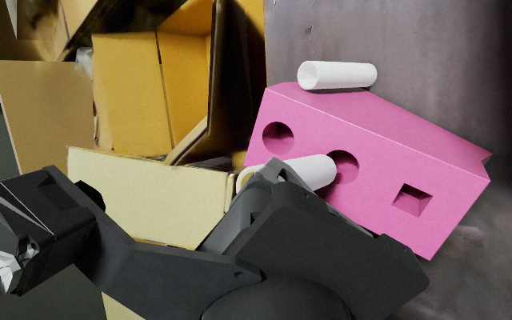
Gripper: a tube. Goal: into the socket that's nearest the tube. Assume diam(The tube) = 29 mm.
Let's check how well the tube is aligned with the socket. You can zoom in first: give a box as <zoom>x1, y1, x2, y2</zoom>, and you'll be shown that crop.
<zoom>270, 120, 410, 260</zoom>
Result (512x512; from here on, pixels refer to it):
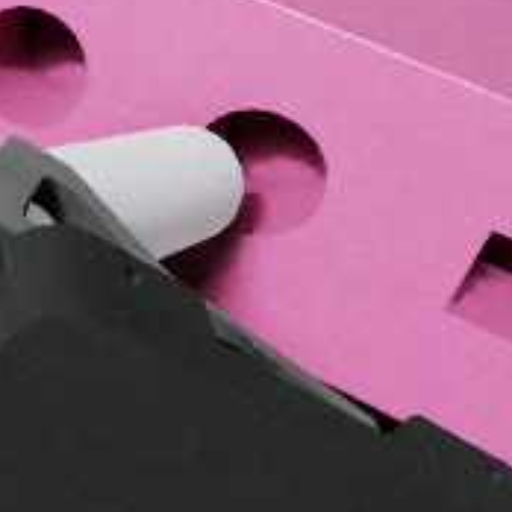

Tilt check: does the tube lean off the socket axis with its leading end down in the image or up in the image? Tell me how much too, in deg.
13° down

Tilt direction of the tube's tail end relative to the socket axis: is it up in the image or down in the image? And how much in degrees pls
13° up

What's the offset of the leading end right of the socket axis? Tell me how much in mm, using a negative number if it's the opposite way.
-14.7

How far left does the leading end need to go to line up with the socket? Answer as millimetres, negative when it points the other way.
-14.7

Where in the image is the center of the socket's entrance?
[256, 173]

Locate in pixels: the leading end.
[185, 183]

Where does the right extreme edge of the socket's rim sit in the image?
[326, 186]

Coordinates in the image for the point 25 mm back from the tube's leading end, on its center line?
[145, 195]

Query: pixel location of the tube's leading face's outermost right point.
[242, 195]

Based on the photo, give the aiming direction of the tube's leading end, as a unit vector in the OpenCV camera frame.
[0.54, -0.08, 0.84]

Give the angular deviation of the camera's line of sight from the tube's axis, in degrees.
22

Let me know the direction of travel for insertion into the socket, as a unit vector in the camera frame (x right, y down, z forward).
[0.45, -0.33, 0.83]

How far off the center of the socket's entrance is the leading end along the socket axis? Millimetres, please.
11.3 mm

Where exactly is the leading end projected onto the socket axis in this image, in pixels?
[245, 189]

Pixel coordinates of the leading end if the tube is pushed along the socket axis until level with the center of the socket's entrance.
[197, 167]

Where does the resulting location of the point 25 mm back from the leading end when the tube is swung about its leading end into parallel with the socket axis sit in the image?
[155, 221]
